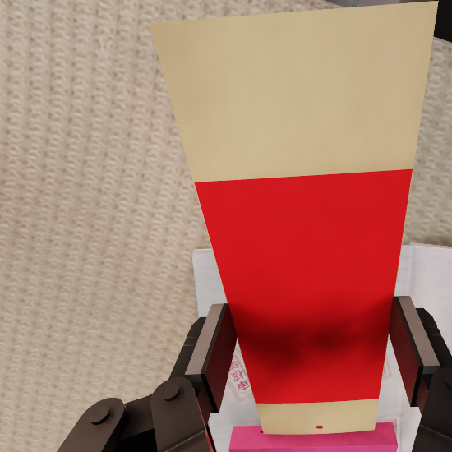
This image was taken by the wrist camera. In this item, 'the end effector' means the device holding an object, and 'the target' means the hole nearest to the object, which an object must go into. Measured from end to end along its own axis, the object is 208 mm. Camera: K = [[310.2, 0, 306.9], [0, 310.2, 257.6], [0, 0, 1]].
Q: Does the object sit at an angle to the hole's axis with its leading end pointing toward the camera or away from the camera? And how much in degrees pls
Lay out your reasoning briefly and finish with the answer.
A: Leading end at (318,432)
50 mm back along its center line: (316,387)
If it were straight, that would be at (317,385)
The difference has a component of 1.2 px toward the camera
At about 1.7 px/mm, that's 1.2 / 1.7 = 0.7 mm
Its rear end leans asin(0.7 / 50) = 1° that way, so its leading end points away from the camera
=> away, 1 degree
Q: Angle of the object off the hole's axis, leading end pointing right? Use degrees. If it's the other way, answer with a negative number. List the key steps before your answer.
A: Leading end at (318,432)
50 mm back along its center line: (316,387)
If it were straight, that would be at (317,385)
The difference has a component of 1.7 px left
At about 1.87 px/mm, that's 1.7 / 1.87 = 0.9 mm
Its rear end leans asin(0.9 / 50) = 1° that way, so its leading end points right
=> 1
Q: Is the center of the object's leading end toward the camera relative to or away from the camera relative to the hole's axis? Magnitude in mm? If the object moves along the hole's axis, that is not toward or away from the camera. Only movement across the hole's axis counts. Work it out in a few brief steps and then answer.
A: Leading end at (318,432), hole at (314,432)
Gap along the axis ≈ 2.7 mm
Pushed straight in, it lands at (318,435)
Its miss has a component of 3.0 px toward the camera
Scale that way ≈ 1.63 px/mm
Offset = 3.0 / 1.63 = 1.8 mm
=> toward, 1.8 mm
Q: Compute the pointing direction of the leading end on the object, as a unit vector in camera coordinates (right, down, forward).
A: [0.05, 0.81, 0.58]
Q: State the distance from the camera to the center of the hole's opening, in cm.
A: 22.7 cm
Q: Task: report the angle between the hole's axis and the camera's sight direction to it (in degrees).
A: 26 degrees
